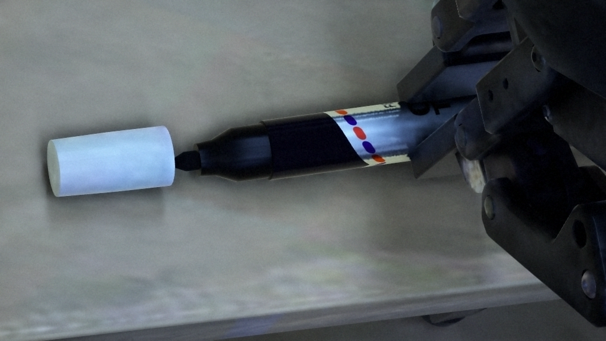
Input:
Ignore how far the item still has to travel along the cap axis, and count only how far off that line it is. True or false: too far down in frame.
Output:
True

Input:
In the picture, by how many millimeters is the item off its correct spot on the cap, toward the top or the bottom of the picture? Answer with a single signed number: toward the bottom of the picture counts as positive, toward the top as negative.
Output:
+2.0 mm

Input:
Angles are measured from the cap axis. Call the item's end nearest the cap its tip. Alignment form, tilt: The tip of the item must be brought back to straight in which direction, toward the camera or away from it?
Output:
The tip must be brought back 4° toward the camera.

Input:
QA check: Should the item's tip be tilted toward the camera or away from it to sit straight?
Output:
The tip should be tilted 4° toward the camera.
